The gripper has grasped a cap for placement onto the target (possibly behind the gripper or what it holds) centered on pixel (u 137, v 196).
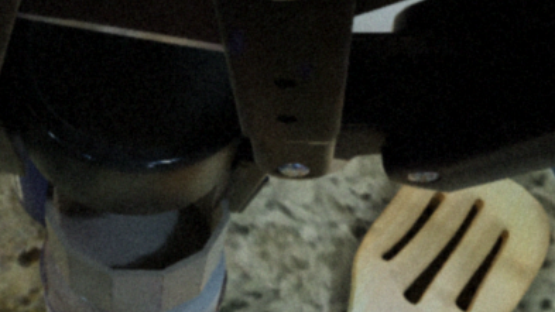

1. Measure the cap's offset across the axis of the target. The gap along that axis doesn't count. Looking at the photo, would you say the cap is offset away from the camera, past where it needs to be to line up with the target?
Yes
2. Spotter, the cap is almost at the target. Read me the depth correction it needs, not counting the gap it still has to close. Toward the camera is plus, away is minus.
+9.9 mm
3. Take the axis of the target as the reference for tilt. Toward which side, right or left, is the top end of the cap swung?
right
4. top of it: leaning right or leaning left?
right
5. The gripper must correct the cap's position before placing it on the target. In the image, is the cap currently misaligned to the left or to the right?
To the left
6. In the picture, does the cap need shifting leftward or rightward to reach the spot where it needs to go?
It needs shifting rightward.
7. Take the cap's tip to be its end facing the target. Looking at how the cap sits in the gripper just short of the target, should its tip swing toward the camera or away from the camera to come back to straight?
Its tip should swing 11° toward the camera.
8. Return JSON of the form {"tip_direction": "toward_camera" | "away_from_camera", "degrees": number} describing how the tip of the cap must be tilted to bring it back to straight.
{"tip_direction": "toward_camera", "degrees": 11}
